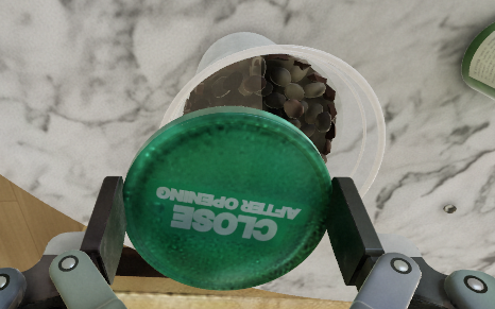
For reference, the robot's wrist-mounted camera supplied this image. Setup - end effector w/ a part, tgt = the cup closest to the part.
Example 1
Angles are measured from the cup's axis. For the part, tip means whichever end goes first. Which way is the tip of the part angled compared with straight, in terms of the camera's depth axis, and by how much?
Away from the camera, 4°
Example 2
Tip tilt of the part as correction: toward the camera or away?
As correction, the tip should be tilted 4° toward the camera.
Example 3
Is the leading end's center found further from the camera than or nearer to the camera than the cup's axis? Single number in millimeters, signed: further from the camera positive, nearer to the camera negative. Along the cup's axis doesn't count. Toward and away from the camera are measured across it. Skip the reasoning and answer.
8.8
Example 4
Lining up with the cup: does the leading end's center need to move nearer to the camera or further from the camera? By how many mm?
Nearer, 8.8 mm
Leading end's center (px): (225, 206)
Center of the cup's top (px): (268, 166)
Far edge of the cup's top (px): (279, 247)
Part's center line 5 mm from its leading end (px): (225, 213)
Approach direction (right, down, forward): [0.00, -0.59, 0.81]
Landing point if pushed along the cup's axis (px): (224, 191)
